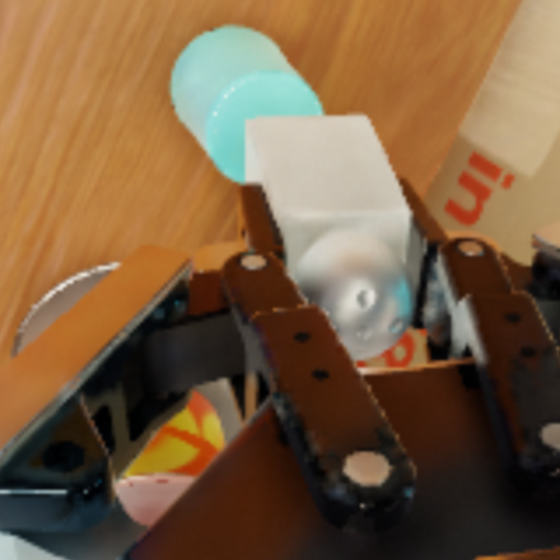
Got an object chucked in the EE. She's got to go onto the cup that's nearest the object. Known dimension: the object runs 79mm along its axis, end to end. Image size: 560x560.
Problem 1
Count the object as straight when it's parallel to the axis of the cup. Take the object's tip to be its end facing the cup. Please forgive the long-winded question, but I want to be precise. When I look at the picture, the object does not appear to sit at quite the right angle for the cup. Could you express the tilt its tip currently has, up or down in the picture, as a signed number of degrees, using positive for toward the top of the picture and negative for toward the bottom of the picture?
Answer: +3°
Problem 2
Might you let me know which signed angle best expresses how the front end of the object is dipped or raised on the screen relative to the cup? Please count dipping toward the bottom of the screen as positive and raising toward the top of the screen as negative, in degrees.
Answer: -3°
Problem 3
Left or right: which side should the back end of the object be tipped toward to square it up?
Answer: Right
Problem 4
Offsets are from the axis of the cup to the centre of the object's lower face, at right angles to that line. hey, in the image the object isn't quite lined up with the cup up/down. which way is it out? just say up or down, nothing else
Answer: down
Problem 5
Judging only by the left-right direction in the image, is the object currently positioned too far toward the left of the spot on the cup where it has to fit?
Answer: No
